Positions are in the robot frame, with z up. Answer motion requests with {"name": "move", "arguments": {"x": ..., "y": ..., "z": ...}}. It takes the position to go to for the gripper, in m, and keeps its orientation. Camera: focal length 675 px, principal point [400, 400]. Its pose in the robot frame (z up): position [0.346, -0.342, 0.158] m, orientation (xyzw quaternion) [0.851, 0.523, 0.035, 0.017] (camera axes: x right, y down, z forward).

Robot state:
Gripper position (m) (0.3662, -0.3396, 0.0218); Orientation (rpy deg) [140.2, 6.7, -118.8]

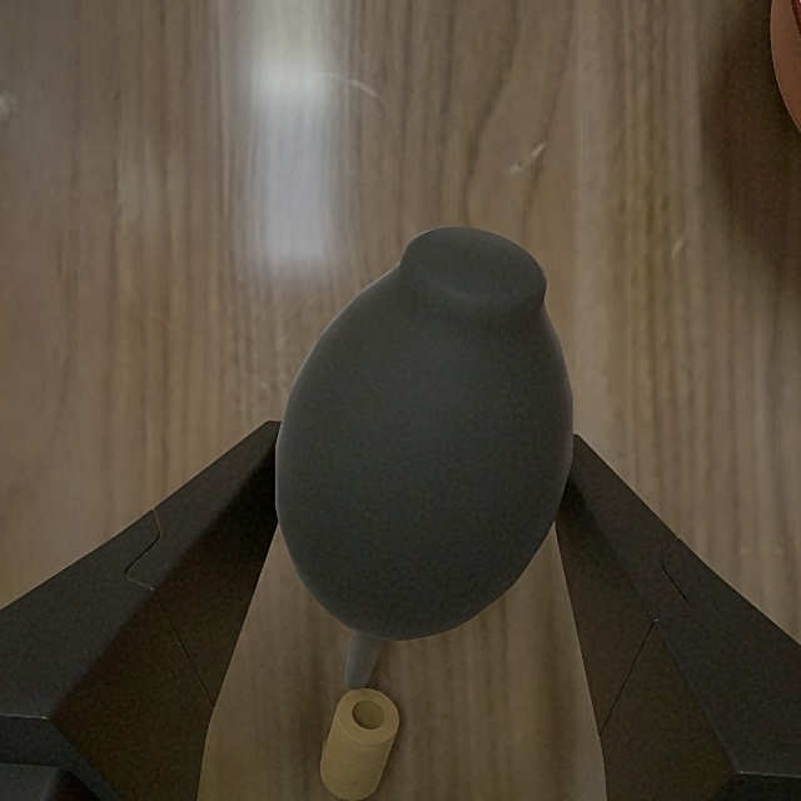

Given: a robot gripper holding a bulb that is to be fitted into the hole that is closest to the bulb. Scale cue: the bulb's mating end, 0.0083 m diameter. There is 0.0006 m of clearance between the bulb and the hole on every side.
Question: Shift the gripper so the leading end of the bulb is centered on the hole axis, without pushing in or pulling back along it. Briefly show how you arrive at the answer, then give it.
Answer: Now at (0.3662, -0.3396, 0.0218)
Move by (0.0043, 0.0047, 0.0005)
x: 0.3662 + 0.0043 = 0.3705
y: -0.3396 + 0.0047 = -0.3349
z: 0.0218 + 0.0005 = 0.0223
Final answer: {"name": "move", "arguments": {"x": 0.3705, "y": -0.3349, "z": 0.0223}}
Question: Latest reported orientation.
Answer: [140.2, 6.7, -118.8]
